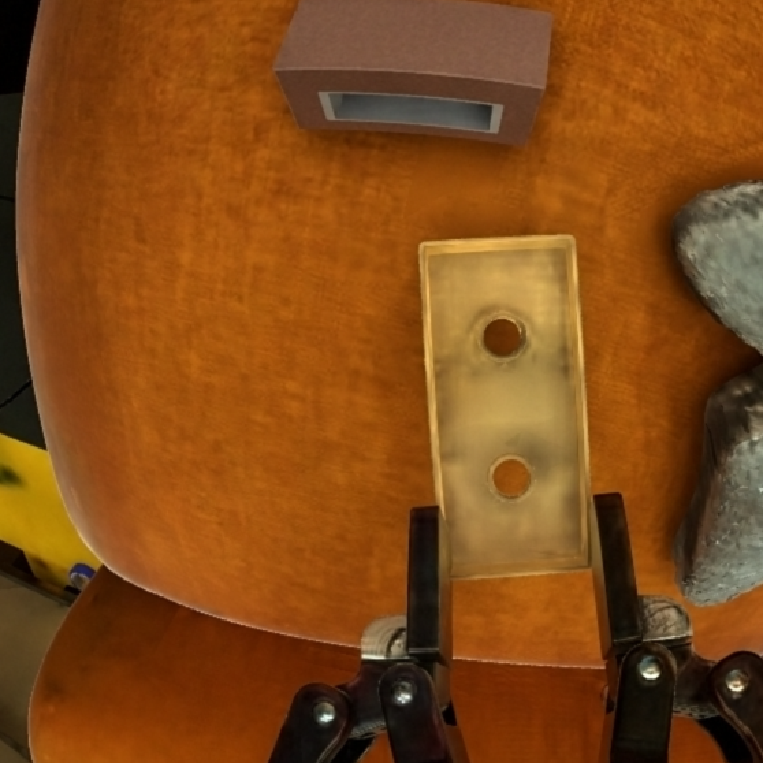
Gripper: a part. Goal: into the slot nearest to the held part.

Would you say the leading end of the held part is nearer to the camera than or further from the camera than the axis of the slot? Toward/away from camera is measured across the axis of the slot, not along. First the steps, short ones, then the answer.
Leading end at [496, 241], slot at [410, 110]
Gap along the axis ≈ 32.6 mm
Pushed straight in, it lands at [509, 138]
Its miss has a component of 15.3 px further from the camera
Scale that way ≈ 1.93 px/mm
Offset = 15.3 / 1.93 = 7.9 mm
So: Further

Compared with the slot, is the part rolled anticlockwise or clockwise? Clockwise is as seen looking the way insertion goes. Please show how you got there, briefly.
Across its leading end, its midline runs from [420, 246] to [572, 239]
Matched to the slot, that would run from [420, 245] to [571, 241]
So it's rolled about 4° anticlockwise
So: Anticlockwise

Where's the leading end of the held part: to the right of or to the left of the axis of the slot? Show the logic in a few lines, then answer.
Leading end at [496, 241], slot at [410, 110]
Gap along the axis ≈ 32.6 mm
Pushed straight in, it lands at [509, 138]
Its miss has a component of 102.8 px to the right
Scale that way ≈ 3.68 px/mm
Offset = 102.8 / 3.68 = 27.9 mm
So: Right

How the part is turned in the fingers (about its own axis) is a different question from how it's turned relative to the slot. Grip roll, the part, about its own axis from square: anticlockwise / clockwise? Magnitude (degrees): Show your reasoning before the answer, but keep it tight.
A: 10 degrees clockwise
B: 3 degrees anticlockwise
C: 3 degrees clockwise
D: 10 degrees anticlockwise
Across its leading end, its midline runs from [420, 246] to [572, 239]
Square in the fingers, that would run from [421, 248] to [572, 238]
So it's rolled about 3° clockwise
So: C

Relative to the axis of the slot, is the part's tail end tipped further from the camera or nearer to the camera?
Further

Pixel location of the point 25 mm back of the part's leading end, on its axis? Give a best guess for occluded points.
[502, 335]

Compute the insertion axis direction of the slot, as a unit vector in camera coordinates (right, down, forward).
[0.10, -1.00, 0.01]

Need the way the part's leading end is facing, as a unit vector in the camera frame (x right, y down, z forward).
[-0.06, -1.00, -0.07]

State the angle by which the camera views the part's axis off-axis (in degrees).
73

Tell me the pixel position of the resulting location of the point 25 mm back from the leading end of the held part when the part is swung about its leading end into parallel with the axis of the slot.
[486, 333]
